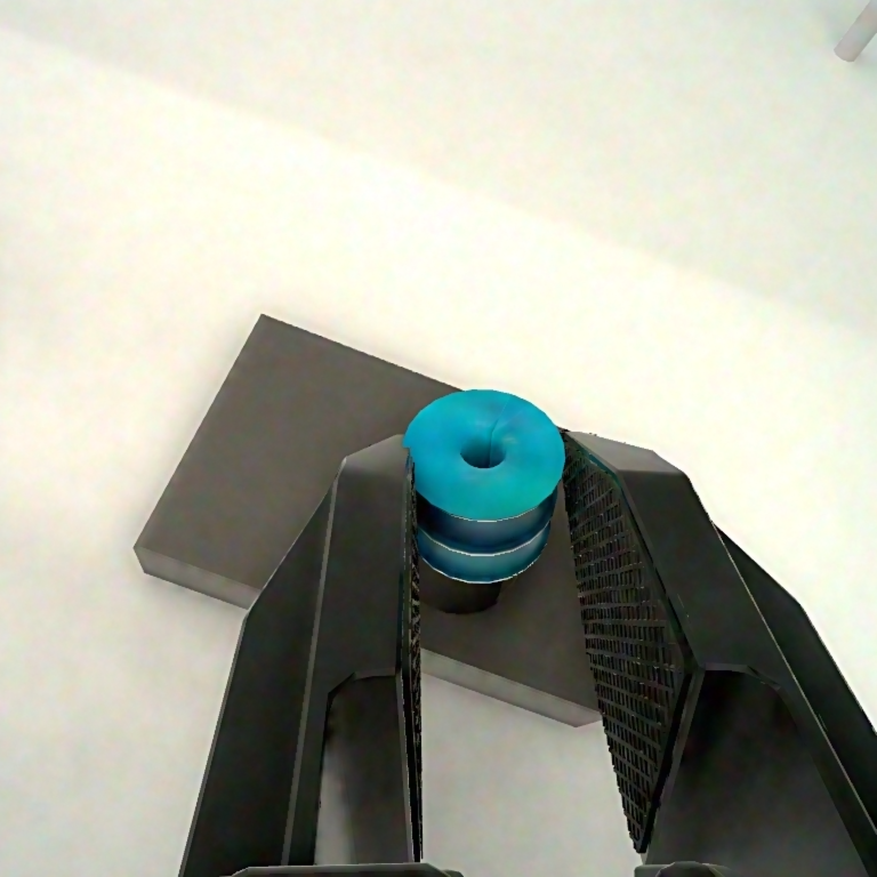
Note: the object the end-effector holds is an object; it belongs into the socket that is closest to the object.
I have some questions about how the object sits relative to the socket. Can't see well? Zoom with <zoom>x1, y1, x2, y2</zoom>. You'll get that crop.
<zoom>350, 410, 610, 670</zoom>
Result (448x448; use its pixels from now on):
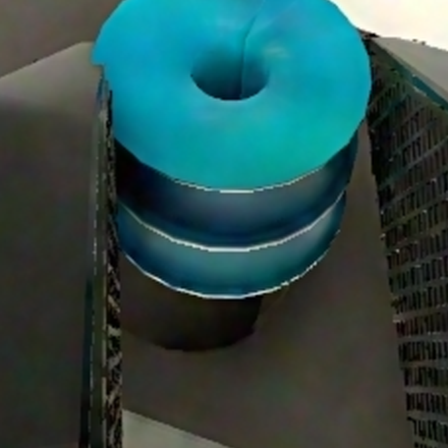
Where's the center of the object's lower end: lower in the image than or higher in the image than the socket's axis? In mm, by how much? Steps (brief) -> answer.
Leading end at (221, 187), socket at (185, 236)
Gap along the axis ≈ 12.8 mm
Pushed straight in, it lands at (185, 236)
Its miss has a component of 0.1 px down in the image
Scale that way ≈ 10.34 px/mm
Offset = 0.1 / 10.34 = 0.0 mm
So: 0.0 mm
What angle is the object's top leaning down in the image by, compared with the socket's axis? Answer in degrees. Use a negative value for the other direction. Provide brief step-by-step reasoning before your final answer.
Leading end at (221, 187)
10 mm back along its center line: (226, 117)
If it were straight, that would be at (256, 140)
The difference has a component of 22.4 px up in the image
At about 11.9 px/mm, that's 22.4 / 11.9 = 1.9 mm
Its top leans asin(1.9 / 10) = 11° that way, so its leading end points down in the image
So: -11
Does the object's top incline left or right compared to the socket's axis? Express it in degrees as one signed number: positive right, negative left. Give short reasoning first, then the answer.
Leading end at (221, 187)
10 mm back along its center line: (226, 117)
If it were straight, that would be at (256, 140)
The difference has a component of 27.2 px left
At about 12.55 px/mm, that's 27.2 / 12.55 = 2.2 mm
Its top leans asin(2.2 / 10) = 13° that way, so its leading end points right
So: -13
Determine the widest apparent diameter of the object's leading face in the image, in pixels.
247
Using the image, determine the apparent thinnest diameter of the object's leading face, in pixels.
209
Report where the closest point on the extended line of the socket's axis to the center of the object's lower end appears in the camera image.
(221, 187)
